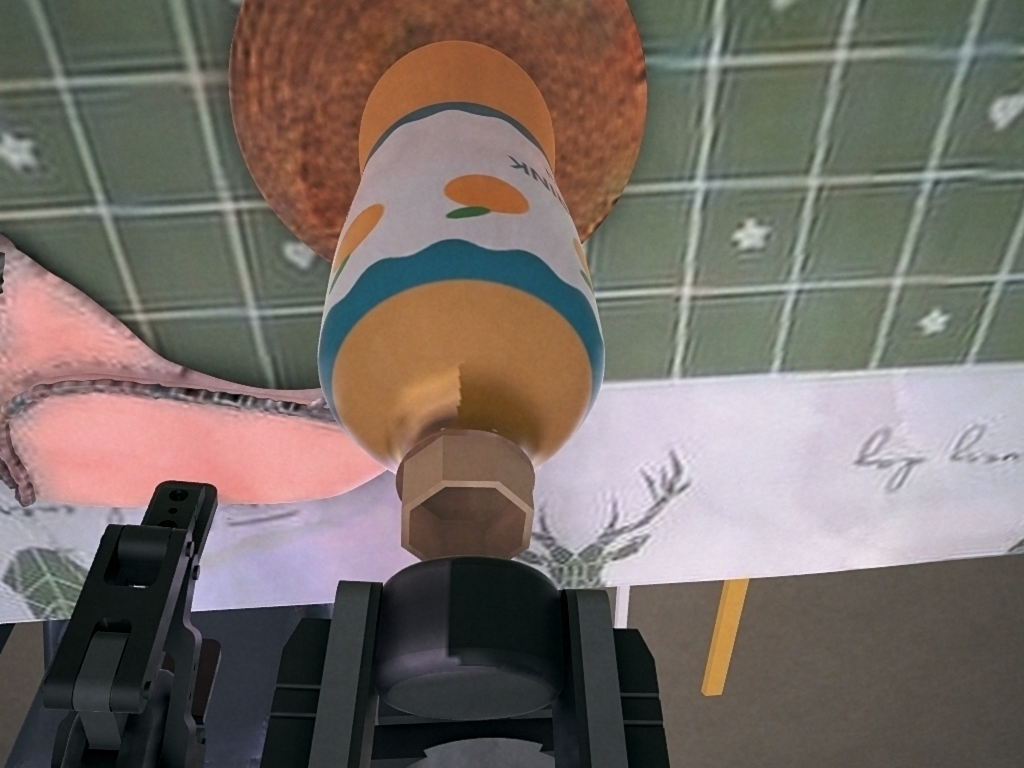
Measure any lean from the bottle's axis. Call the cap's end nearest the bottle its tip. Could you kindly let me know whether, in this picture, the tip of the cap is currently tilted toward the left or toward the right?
The tip is tilted toward the right.

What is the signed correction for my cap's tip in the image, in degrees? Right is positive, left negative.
-2.3°

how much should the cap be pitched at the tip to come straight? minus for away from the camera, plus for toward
-15.4°

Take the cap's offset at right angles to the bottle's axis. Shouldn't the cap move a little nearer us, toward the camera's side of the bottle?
Yes

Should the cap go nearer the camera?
Yes

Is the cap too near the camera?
No
